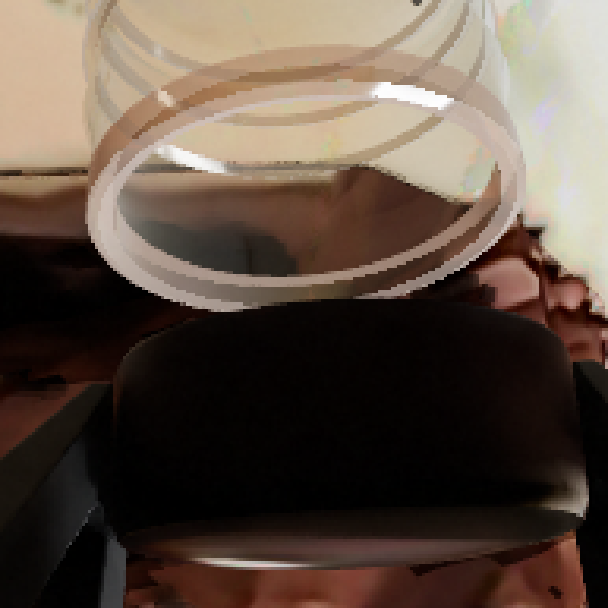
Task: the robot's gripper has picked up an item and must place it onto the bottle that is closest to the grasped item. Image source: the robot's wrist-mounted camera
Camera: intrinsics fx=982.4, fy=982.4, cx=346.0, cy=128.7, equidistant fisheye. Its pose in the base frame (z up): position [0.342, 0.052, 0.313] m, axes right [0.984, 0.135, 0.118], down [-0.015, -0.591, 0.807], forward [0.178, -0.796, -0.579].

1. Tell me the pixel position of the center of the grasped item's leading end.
(343, 379)

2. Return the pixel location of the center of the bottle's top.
(309, 224)

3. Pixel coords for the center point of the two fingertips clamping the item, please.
(344, 415)

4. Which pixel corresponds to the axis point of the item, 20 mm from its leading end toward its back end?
(351, 545)

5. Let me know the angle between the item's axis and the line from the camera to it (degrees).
73.2°

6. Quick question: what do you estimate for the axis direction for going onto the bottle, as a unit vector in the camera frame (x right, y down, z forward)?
[-0.12, -0.81, 0.58]

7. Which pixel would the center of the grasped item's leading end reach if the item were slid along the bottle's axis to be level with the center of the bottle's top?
(334, 308)

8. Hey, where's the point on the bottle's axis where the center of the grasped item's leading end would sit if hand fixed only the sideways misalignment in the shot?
(319, 305)

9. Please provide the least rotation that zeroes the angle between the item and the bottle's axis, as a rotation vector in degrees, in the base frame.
[-5, 3, 0]

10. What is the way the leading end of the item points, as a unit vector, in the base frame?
[0.06, 0.08, -0.99]

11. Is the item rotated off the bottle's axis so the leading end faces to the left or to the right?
Right

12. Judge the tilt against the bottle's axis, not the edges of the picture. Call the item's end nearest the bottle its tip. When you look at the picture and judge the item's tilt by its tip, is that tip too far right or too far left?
The tip is too far right.

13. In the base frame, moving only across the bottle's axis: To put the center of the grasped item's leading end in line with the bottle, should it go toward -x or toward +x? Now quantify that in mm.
-x, 5.2 mm

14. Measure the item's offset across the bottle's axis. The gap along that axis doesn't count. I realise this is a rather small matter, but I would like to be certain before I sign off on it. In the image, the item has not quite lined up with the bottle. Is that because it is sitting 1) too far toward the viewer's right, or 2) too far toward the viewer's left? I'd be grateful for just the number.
1

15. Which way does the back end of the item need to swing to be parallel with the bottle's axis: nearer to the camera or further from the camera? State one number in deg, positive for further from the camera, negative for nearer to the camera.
-4.1

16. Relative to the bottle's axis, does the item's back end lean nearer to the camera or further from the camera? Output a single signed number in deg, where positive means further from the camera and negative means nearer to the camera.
4.1

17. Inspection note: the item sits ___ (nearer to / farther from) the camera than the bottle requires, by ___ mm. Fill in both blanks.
Farther from, 21.2 mm

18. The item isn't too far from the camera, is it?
Yes, it is.

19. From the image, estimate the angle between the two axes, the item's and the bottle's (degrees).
5.9°
